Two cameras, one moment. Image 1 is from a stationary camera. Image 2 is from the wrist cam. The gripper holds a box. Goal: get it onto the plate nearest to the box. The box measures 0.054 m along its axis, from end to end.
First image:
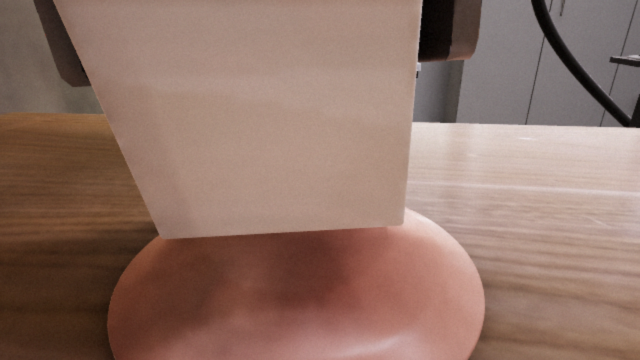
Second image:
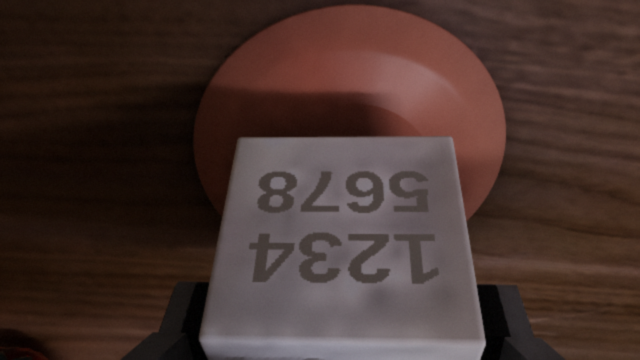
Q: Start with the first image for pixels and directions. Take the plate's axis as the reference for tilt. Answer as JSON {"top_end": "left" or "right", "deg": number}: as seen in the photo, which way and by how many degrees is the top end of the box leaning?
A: {"top_end": "left", "deg": 4}
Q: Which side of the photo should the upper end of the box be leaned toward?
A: The right.
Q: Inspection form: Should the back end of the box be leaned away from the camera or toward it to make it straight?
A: The back end should be leaned 12° away from the camera.
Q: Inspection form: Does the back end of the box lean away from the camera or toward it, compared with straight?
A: The back end leans 12° toward the camera.
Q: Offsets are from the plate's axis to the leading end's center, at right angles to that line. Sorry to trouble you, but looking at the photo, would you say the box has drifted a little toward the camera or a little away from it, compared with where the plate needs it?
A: away
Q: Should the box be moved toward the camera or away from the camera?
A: toward the camera
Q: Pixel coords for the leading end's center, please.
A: [288, 166]
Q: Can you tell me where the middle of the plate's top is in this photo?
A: [298, 232]
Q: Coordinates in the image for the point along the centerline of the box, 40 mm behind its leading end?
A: [265, 6]
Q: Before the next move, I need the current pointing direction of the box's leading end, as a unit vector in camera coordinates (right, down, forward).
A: [0.07, 0.81, 0.58]
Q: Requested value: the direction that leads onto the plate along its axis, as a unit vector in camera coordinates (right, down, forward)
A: [0.01, 0.92, 0.39]
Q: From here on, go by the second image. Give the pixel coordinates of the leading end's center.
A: [345, 202]
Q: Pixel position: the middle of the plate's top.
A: [350, 175]
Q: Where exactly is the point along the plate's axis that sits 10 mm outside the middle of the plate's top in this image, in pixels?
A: [352, 195]
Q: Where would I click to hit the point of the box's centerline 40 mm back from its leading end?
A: [343, 337]
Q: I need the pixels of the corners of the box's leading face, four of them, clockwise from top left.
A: [237, 135], [453, 134], [431, 256], [263, 255]
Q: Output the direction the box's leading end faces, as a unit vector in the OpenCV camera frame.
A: [0.04, -0.75, 0.66]
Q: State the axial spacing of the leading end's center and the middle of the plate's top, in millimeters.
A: 18.3 mm
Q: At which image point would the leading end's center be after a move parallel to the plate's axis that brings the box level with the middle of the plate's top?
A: [342, 165]
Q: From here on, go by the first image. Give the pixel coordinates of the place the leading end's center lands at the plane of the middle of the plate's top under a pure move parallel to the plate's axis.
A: [291, 225]
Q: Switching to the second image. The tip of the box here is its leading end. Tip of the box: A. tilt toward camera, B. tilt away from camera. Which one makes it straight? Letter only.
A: B
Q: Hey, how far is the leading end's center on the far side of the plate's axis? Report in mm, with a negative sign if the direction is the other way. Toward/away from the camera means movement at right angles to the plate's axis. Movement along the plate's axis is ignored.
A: -4.1
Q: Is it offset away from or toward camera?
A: Toward
